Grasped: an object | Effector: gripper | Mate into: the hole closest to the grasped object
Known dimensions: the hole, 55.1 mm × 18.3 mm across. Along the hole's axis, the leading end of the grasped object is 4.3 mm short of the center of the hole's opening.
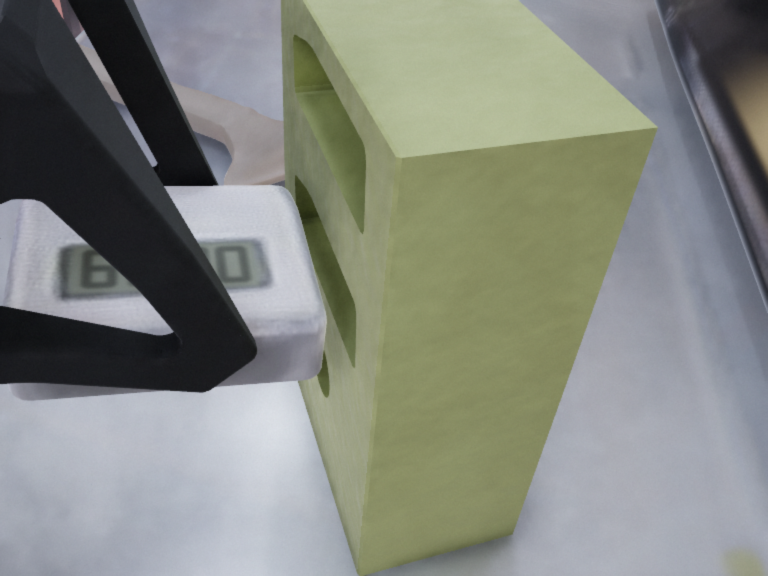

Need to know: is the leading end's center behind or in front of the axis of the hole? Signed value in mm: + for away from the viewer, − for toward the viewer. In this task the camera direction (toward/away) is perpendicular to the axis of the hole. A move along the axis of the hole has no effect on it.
-1

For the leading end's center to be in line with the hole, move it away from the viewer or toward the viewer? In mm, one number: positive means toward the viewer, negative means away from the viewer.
-1

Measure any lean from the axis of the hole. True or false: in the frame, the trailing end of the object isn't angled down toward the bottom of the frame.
True

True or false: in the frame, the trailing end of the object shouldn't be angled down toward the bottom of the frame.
False

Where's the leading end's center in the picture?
(305, 266)

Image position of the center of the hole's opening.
(322, 257)

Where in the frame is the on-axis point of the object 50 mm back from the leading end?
(66, 276)

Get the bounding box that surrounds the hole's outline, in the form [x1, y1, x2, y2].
[295, 175, 356, 366]

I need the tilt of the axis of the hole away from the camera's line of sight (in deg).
78.4 degrees

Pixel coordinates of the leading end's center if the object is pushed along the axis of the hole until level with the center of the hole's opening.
(324, 263)

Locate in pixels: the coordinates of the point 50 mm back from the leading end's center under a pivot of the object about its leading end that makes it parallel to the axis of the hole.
(69, 303)

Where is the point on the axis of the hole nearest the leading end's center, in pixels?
(303, 259)
